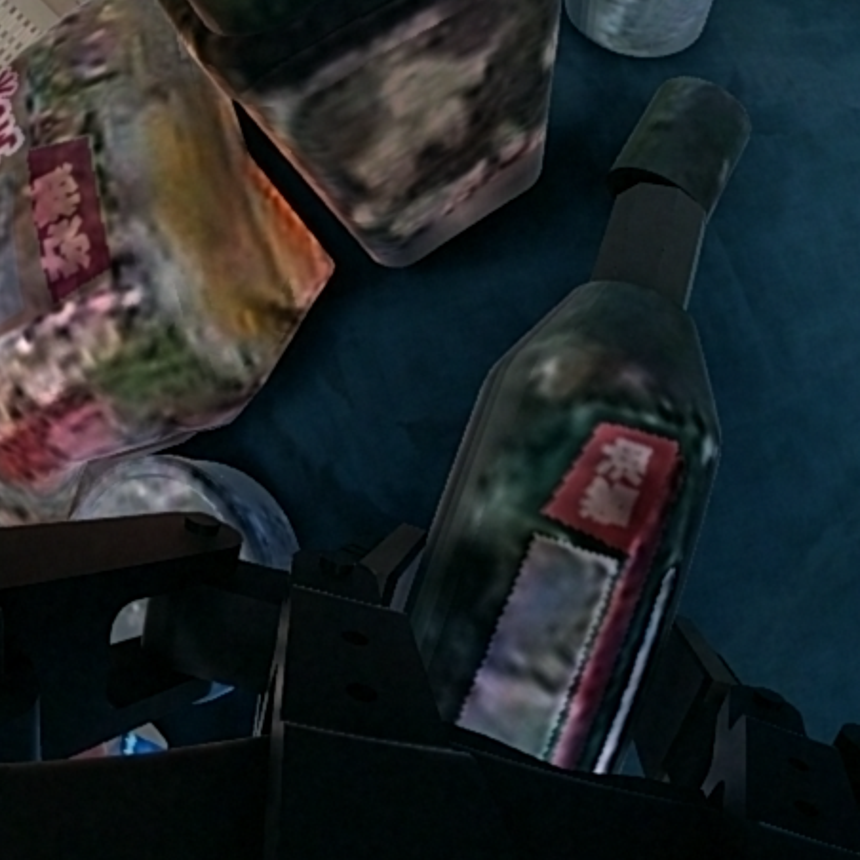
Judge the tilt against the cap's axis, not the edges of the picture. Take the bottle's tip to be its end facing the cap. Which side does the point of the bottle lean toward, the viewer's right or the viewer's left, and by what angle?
The viewer's left, 10°
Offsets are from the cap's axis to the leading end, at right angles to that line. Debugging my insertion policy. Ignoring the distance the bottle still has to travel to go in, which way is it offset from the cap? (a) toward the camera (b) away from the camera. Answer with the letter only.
a
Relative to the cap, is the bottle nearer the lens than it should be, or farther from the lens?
Nearer
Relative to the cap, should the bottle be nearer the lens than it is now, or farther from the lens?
Farther
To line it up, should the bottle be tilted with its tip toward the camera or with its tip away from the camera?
Tilt it 10° with its tip toward the camera.
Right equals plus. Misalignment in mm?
2.5 mm
